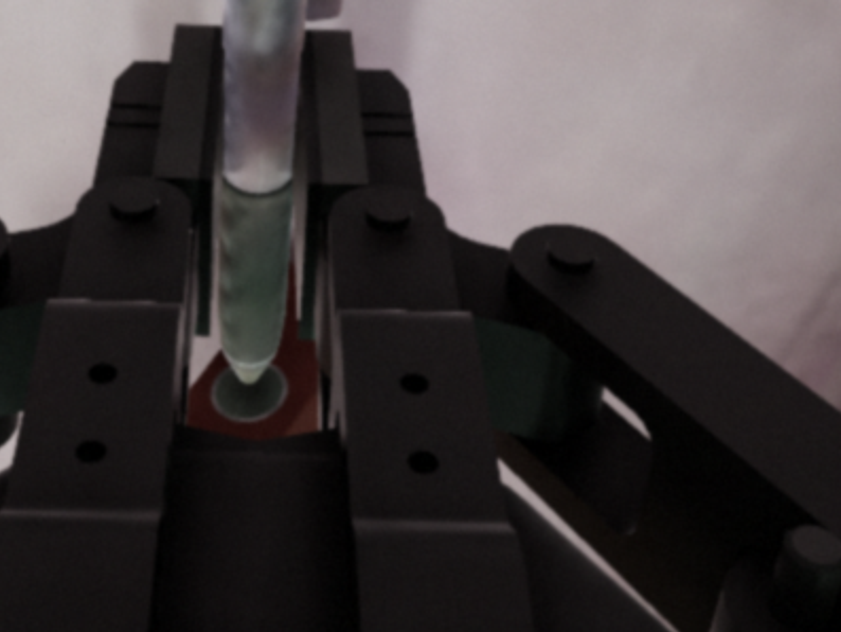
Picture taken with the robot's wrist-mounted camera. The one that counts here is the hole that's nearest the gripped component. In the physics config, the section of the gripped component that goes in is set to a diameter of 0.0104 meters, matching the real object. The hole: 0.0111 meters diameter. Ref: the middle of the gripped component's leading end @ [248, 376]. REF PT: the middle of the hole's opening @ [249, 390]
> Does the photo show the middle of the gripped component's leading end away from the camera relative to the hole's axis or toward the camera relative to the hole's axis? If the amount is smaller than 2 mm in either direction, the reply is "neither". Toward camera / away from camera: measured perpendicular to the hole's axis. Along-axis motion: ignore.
neither
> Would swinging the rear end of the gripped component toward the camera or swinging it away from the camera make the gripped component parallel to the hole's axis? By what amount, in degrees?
Away, 9°
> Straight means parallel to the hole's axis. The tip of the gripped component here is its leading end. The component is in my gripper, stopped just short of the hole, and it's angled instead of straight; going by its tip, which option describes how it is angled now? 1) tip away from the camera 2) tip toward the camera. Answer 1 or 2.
1
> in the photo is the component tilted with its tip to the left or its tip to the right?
left
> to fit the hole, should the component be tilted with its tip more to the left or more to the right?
right
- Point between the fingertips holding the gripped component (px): [260, 118]
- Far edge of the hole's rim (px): [243, 364]
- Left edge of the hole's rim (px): [215, 397]
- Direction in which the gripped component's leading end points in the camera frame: [-0.04, 0.69, 0.72]
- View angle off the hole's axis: 39°
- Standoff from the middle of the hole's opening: 4 mm
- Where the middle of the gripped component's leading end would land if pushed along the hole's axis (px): [251, 392]
